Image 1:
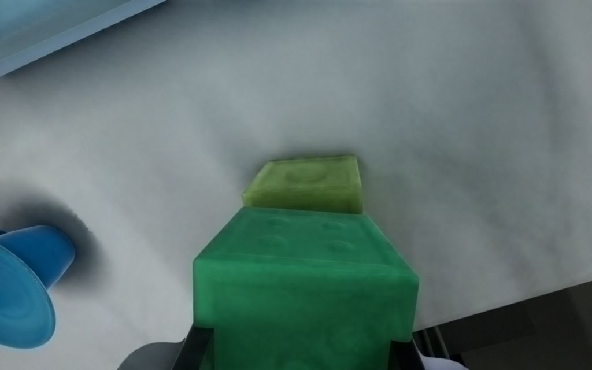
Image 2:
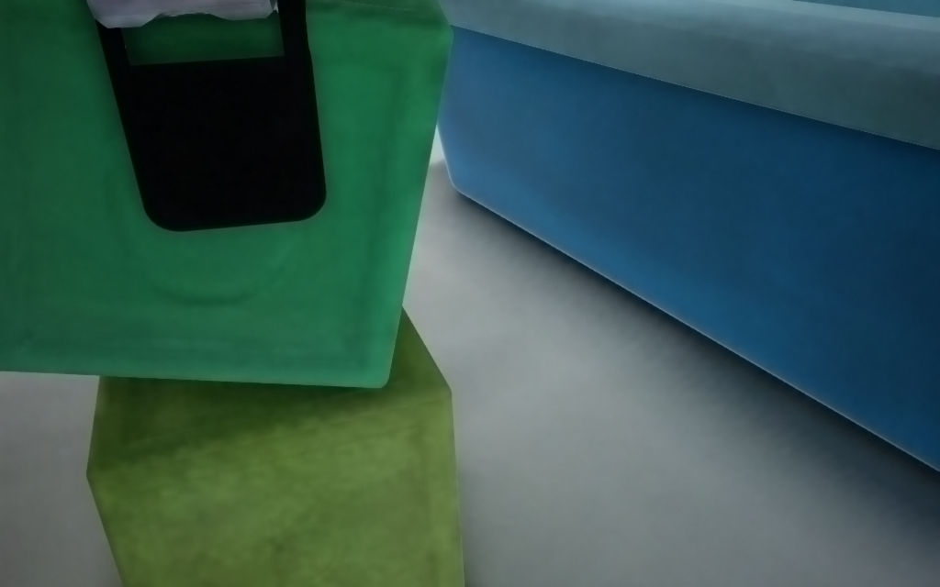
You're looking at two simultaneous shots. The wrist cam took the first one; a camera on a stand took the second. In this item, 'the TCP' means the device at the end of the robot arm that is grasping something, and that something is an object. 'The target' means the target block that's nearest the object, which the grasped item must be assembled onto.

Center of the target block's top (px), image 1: (305, 243)
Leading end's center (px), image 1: (301, 269)
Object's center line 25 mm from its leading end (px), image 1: (300, 302)
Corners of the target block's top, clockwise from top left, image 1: (239, 194), (362, 187), (365, 289), (259, 287)
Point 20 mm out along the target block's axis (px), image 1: (299, 271)
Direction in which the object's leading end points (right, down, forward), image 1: [0.03, -0.18, 0.98]
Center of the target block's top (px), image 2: (260, 341)
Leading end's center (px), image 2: (217, 284)
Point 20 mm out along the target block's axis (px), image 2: (240, 237)
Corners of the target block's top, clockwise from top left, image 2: (106, 304), (376, 256), (454, 388), (81, 474)
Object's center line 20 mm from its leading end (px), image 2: (221, 175)
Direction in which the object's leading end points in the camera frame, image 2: [-0.19, 0.84, 0.51]
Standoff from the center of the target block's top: 12.2 mm
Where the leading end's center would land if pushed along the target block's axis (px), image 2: (230, 345)
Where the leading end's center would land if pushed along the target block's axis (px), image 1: (304, 252)
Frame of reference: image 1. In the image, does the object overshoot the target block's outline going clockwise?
Yes.
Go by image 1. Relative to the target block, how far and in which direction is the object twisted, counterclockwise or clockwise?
It's twisted 10° clockwise.
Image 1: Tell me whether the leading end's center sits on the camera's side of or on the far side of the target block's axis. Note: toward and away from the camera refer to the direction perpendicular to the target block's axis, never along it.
Far side
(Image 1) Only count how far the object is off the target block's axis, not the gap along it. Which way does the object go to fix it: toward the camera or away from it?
Toward the camera, 5.1 mm.
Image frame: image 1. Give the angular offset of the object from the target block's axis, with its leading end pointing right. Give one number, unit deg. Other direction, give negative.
-4
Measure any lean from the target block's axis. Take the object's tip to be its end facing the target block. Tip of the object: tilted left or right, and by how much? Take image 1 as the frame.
Left by 4°
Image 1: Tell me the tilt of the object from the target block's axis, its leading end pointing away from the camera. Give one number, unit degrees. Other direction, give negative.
+13
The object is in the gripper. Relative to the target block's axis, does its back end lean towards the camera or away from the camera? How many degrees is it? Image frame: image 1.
13° towards
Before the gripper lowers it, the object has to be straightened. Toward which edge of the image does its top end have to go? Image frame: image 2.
Left
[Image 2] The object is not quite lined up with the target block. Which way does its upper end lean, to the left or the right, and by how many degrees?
To the right, 12°
